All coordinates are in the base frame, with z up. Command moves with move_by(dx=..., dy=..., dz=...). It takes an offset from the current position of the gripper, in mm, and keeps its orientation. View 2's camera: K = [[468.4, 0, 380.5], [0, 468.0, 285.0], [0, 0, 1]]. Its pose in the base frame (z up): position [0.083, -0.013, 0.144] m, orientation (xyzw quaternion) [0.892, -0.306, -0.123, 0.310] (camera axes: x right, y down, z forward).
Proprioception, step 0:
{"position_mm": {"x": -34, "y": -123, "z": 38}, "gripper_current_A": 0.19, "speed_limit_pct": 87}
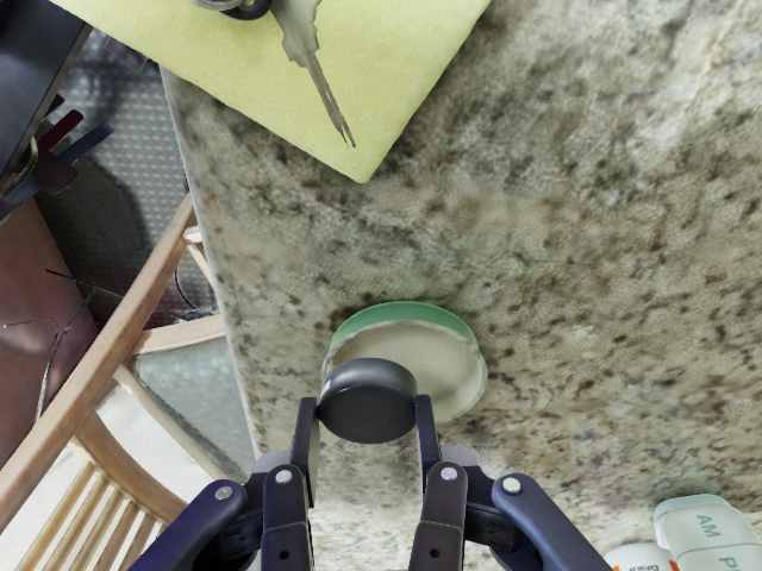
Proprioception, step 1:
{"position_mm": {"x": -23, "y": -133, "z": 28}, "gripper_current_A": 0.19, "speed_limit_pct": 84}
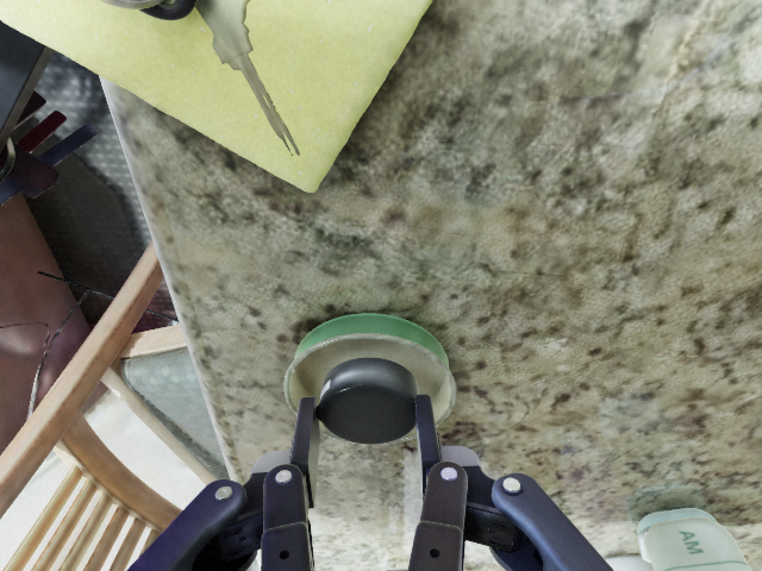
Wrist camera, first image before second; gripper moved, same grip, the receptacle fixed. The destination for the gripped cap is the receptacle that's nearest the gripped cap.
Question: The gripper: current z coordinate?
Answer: 28

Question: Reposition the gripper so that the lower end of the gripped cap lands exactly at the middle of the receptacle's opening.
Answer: move_by(dx=-5, dy=-6, dz=-2)
